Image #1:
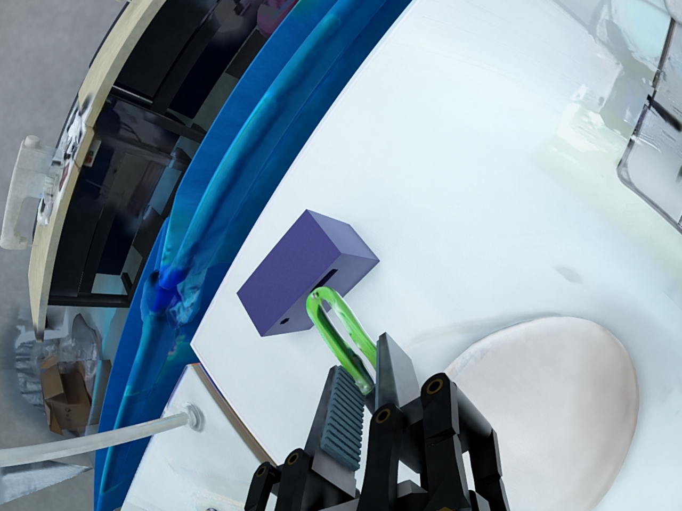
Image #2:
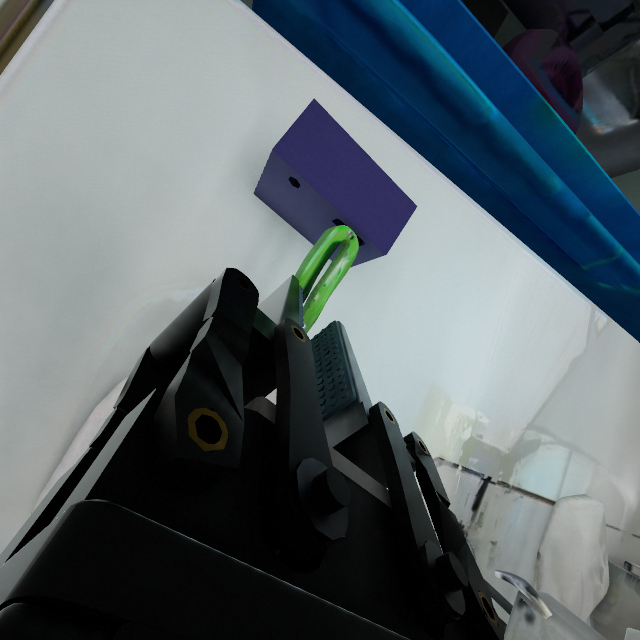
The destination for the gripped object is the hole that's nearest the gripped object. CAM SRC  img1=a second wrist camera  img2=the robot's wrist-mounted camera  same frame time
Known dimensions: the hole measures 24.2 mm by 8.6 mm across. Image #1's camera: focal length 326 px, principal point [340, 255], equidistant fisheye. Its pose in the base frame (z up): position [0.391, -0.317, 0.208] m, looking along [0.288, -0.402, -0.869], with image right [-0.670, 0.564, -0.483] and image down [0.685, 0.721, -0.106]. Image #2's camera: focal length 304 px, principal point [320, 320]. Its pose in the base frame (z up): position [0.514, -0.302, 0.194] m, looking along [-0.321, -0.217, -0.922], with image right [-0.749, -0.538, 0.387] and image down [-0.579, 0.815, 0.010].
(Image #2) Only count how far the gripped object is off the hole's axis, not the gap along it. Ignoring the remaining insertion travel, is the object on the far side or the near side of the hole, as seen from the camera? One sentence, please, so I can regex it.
It is on the near side.
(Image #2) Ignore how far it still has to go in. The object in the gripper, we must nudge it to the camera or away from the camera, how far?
Away from the camera, 13 mm.
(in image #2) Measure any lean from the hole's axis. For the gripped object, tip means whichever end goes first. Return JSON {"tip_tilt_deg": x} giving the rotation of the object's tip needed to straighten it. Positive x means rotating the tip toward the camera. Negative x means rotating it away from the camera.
{"tip_tilt_deg": 3}
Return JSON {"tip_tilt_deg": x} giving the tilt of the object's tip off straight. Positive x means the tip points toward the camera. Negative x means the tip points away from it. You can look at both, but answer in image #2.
{"tip_tilt_deg": -3}
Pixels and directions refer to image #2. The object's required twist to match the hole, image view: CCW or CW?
CCW
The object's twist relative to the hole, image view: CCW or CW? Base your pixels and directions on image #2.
CW
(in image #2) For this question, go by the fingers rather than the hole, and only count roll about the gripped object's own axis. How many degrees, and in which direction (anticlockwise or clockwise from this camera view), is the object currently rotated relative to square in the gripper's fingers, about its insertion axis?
8°, clockwise
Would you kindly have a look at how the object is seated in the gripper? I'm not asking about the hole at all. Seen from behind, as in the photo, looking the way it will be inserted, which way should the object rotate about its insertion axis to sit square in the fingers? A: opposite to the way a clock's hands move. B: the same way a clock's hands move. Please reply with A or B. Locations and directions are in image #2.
A
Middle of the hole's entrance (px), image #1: [323, 281]
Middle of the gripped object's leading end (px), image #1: [315, 291]
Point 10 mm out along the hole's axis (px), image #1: [331, 293]
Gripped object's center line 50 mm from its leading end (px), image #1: [360, 358]
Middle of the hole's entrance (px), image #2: [349, 232]
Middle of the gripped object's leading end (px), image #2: [349, 231]
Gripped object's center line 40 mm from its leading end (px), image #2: [313, 286]
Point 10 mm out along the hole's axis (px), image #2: [340, 244]
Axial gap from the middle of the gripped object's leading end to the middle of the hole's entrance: 6 mm
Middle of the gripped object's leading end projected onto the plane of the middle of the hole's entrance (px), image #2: [355, 223]
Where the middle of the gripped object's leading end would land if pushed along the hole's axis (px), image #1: [309, 283]
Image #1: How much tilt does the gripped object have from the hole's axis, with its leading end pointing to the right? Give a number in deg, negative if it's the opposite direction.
1
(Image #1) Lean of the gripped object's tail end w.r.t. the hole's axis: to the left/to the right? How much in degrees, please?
Left, 1°
